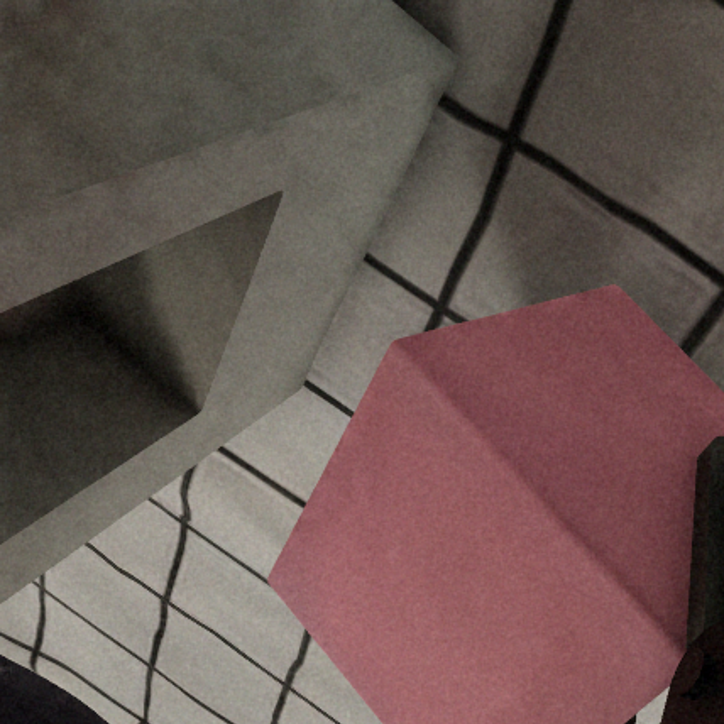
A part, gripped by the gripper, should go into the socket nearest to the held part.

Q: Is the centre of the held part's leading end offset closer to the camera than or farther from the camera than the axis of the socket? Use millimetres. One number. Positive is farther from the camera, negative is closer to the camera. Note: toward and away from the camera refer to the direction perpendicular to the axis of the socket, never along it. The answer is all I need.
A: -1
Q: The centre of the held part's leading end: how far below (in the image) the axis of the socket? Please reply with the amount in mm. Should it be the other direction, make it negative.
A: -25
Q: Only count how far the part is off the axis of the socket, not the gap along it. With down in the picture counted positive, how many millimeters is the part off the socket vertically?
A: -25 mm
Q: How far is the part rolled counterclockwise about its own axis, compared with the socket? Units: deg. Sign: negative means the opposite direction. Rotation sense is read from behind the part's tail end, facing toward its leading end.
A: -2
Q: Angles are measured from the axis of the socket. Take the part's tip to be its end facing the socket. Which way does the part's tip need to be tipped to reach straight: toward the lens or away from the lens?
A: Toward the lens, by 12°.
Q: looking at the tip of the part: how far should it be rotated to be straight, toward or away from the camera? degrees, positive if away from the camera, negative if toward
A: -12°
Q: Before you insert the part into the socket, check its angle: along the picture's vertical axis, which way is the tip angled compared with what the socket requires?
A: Up
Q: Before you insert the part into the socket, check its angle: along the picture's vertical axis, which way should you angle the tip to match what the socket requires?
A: Down
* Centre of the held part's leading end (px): [441, 426]
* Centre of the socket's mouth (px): [124, 377]
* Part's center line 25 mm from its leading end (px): [549, 549]
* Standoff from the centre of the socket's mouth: 41 mm
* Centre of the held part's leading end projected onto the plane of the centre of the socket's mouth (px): [230, 252]
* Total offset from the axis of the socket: 25 mm
